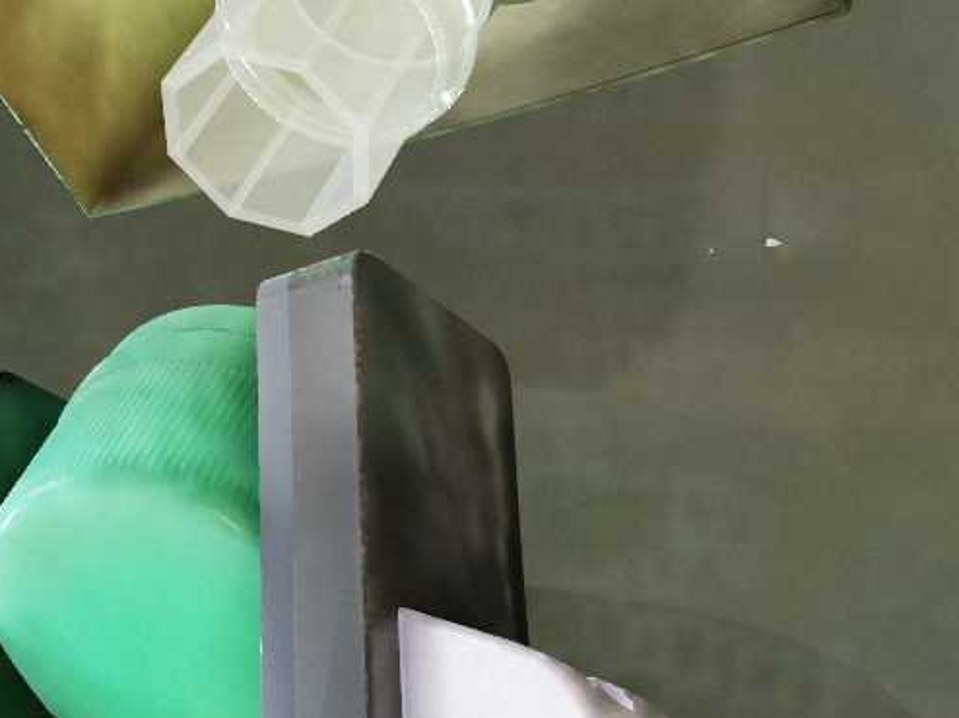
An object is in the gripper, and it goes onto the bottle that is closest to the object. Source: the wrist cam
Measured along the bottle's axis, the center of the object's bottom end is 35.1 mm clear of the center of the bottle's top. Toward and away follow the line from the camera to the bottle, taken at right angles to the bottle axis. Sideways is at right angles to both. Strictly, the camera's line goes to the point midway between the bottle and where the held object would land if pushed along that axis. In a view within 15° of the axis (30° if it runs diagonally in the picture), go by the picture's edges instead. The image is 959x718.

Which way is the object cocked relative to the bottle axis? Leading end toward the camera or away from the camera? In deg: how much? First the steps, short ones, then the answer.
Leading end at [254, 451]
20 mm back along its center line: [156, 631]
If it were straight, that would be at [134, 664]
The difference has a component of 33.3 px toward the camera
At about 7.86 px/mm, that's 33.3 / 7.86 = 4.2 mm
Its rear end leans asin(4.2 / 20) = 12° that way, so its leading end points away from the camera
Answer: Away, 12 deg
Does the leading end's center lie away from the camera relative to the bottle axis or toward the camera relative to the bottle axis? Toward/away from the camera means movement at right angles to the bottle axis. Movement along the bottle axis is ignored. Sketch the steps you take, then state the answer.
Leading end at [254, 451], bottle at [263, 142]
Gap along the axis ≈ 35.1 mm
Pushed straight on, it lands at [416, 167]
Its miss has a component of 60.3 px toward the camera
Scale that way ≈ 8.35 px/mm
Offset = 60.3 / 8.35 = 7.2 mm
Answer: Toward
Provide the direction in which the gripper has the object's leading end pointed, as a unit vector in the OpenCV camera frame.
[0.29, -0.53, 0.80]
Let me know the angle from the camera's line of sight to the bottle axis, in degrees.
44 deg
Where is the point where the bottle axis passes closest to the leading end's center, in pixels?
[81, 412]
